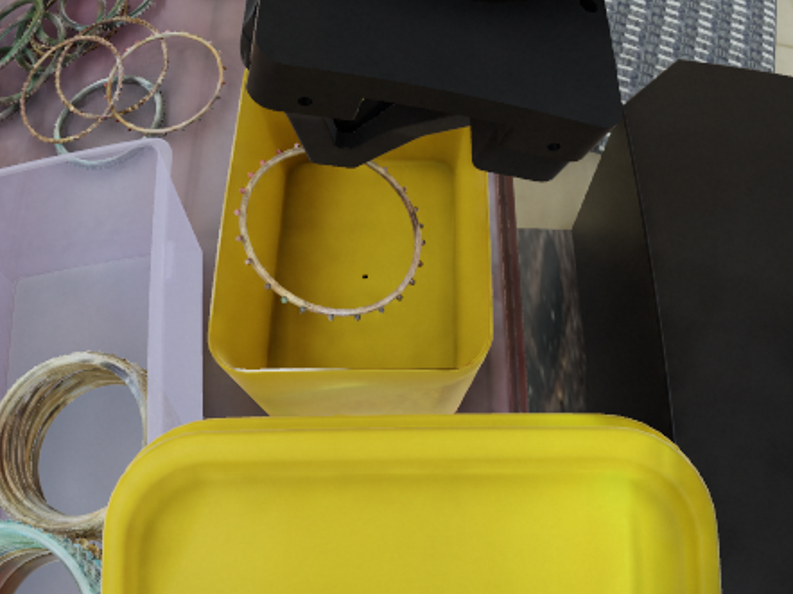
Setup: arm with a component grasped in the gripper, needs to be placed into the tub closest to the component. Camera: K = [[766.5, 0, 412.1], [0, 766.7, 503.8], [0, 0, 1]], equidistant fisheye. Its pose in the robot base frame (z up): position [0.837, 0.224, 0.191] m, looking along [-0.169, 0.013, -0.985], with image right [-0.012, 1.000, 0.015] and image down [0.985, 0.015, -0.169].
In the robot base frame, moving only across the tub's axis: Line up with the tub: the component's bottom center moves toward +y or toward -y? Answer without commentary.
+y
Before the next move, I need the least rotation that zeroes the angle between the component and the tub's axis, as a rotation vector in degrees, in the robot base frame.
[24, -3, 0]
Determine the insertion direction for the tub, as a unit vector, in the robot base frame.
[0.00, 0.00, -1.00]
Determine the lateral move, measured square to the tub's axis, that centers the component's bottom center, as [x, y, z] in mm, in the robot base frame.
[-22.2, 5.3, 0.0]
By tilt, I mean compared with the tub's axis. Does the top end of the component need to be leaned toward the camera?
No
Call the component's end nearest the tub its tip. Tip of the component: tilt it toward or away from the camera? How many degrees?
Toward, 7°
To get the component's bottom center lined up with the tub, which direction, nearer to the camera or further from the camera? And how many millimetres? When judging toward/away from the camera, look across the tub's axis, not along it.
Further, 21 mm
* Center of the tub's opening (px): (355, 186)
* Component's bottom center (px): (331, 228)
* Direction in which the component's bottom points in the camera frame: [-0.41, 0.11, 0.90]
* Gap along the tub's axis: 11 mm
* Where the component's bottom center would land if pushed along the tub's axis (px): (334, 247)
